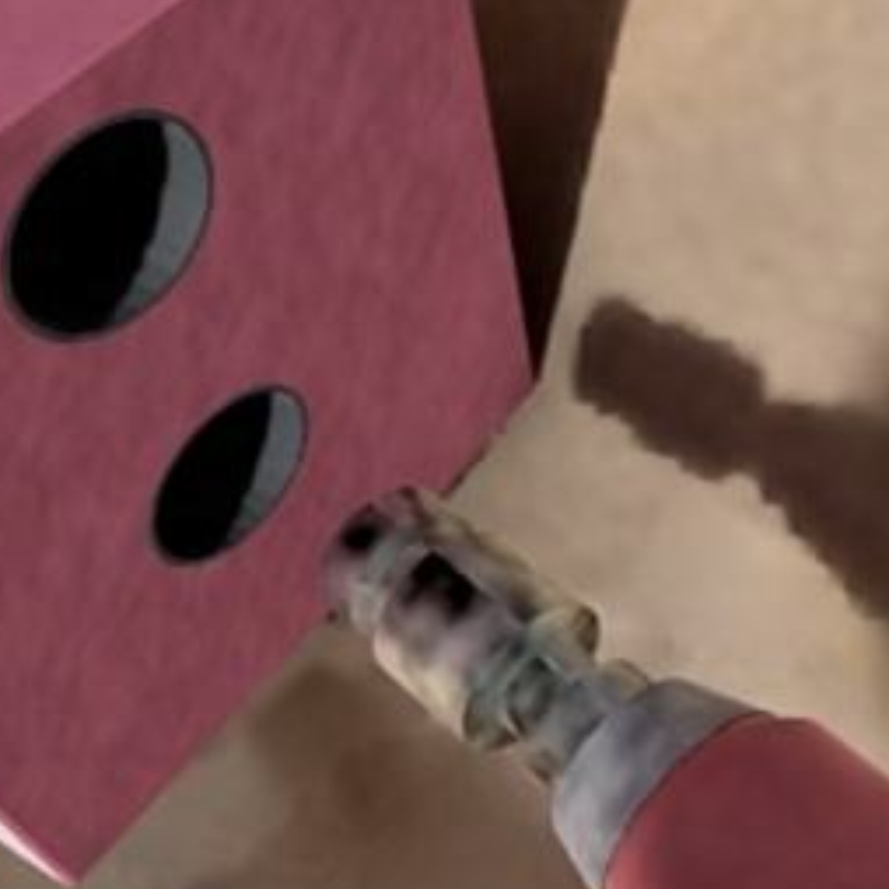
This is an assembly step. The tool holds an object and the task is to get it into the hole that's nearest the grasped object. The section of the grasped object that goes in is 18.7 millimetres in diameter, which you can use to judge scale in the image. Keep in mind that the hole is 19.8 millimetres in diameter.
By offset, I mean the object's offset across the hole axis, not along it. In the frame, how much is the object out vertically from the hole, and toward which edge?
1.6 mm, toward the top edge
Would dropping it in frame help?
Yes
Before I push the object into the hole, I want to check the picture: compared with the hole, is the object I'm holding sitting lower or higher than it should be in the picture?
higher
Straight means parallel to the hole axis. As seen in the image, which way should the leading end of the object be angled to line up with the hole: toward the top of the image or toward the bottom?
bottom
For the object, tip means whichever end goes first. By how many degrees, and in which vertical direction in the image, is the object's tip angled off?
8° up
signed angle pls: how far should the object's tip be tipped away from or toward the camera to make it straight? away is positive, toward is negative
-10°
